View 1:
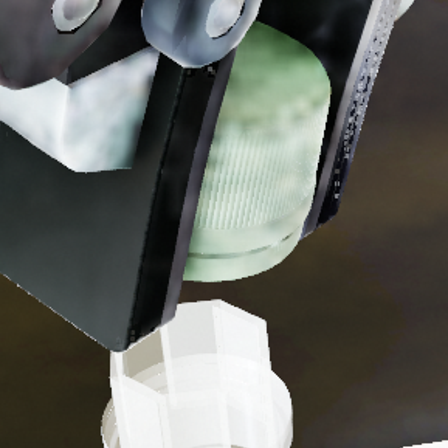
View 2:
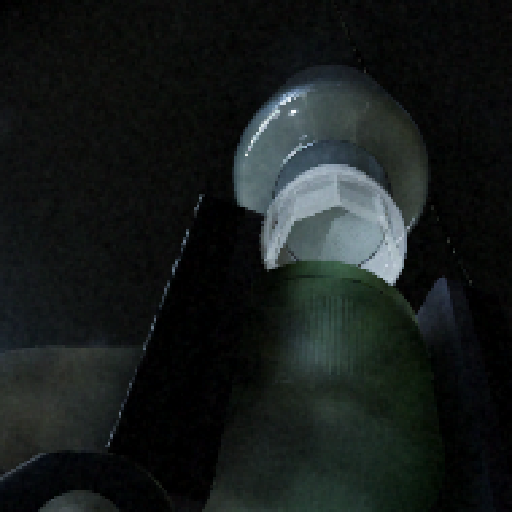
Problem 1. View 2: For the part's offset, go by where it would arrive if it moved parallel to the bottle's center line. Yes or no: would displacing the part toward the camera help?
Yes
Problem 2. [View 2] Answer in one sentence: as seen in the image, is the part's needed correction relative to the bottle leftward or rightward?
Its needed correction is rightward.
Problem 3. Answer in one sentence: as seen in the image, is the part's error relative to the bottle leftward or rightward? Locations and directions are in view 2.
Its error is leftward.
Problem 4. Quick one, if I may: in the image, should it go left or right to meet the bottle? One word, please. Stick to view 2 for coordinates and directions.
right
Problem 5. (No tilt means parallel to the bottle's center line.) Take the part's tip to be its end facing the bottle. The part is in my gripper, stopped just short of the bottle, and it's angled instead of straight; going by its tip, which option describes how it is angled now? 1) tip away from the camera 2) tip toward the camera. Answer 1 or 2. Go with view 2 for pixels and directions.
2
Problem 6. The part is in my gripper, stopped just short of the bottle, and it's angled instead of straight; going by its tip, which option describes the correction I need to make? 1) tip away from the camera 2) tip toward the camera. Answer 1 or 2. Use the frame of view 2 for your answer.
1
